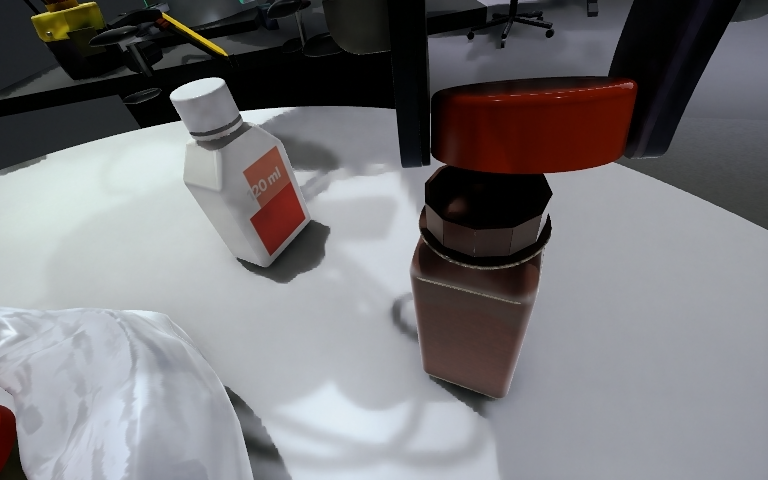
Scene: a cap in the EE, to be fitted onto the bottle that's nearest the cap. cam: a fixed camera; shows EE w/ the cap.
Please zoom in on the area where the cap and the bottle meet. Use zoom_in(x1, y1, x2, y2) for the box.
zoom_in(330, 30, 670, 370)
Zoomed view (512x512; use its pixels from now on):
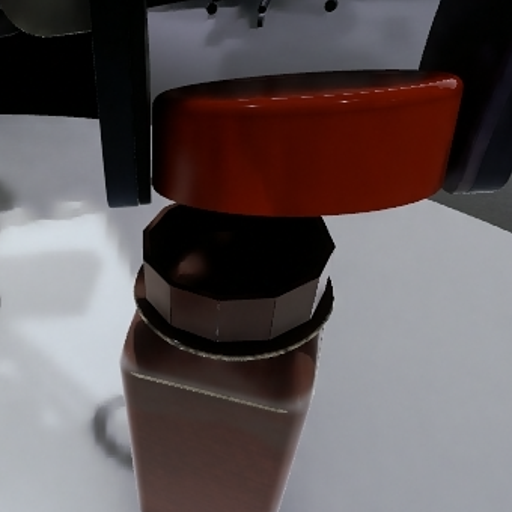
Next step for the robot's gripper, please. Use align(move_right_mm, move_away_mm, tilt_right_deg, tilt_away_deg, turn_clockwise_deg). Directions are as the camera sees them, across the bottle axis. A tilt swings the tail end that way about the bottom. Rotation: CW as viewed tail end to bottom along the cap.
align(-7.8, 6.9, 3, -18, 0)
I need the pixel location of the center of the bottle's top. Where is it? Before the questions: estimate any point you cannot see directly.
[233, 237]
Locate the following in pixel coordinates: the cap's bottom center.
[285, 178]
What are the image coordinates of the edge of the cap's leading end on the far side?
[285, 152]
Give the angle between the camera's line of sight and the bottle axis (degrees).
53
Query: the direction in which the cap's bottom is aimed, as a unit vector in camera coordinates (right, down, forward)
[0.09, 0.89, 0.45]
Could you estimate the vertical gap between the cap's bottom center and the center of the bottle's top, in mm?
18
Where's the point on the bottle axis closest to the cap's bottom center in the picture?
[240, 156]
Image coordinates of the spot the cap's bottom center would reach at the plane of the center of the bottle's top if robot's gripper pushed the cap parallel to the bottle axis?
[271, 261]
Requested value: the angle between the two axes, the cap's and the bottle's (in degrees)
18
